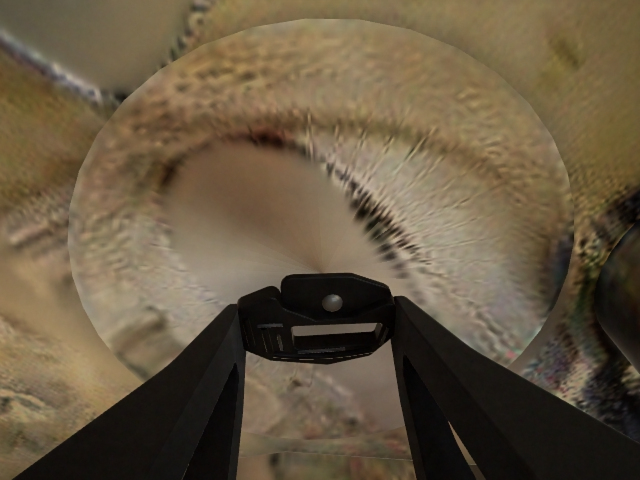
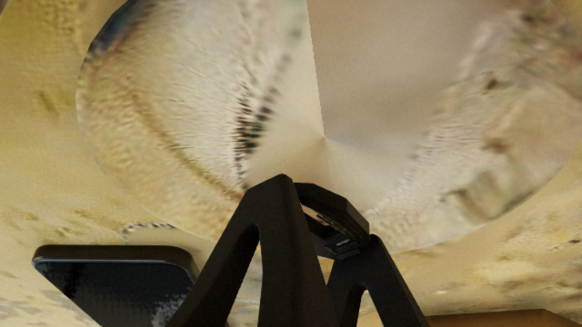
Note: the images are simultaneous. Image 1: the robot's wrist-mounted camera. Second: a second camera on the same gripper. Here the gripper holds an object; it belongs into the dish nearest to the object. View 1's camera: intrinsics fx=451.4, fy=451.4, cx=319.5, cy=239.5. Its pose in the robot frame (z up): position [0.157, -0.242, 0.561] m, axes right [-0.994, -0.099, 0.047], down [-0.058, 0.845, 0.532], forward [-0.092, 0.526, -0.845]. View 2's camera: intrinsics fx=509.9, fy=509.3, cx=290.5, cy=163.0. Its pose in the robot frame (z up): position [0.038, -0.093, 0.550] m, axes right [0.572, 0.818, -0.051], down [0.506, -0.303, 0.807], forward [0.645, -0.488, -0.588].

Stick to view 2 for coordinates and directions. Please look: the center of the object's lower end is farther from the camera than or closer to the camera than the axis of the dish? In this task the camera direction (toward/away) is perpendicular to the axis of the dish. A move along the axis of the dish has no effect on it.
farther
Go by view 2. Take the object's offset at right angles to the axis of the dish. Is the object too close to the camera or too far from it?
Too far
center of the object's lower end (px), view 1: (317, 314)
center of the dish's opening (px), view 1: (321, 289)
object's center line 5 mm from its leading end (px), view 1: (318, 327)
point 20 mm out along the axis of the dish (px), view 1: (325, 337)
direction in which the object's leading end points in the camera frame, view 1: [-0.05, -0.54, 0.84]
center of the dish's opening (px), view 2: (327, 155)
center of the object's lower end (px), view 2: (313, 215)
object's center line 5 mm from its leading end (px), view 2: (312, 230)
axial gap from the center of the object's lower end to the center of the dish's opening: 18.2 mm
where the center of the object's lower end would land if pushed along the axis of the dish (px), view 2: (314, 165)
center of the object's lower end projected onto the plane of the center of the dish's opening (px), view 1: (314, 272)
